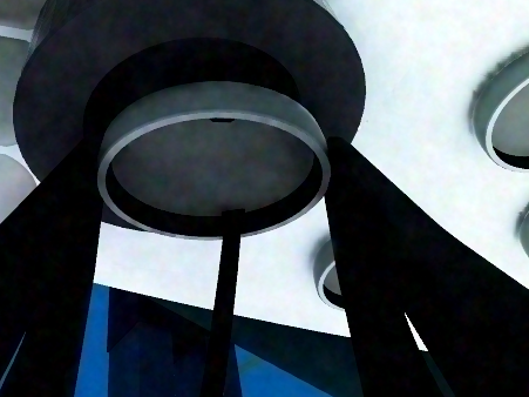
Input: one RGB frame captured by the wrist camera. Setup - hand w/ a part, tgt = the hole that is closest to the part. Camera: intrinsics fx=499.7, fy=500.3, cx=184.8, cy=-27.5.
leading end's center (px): (211, 146)
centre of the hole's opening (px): (194, 126)
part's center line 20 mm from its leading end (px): (216, 240)
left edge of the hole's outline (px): (85, 143)
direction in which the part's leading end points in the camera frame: [-0.01, -0.60, 0.80]
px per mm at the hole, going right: 4.4
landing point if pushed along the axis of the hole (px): (207, 125)
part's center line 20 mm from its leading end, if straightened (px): (226, 232)
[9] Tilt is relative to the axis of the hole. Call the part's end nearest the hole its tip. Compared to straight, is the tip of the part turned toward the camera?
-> Yes
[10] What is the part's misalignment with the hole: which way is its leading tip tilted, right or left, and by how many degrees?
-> Right, 5 degrees
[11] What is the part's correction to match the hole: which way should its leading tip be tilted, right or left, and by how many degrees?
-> Left, 5 degrees
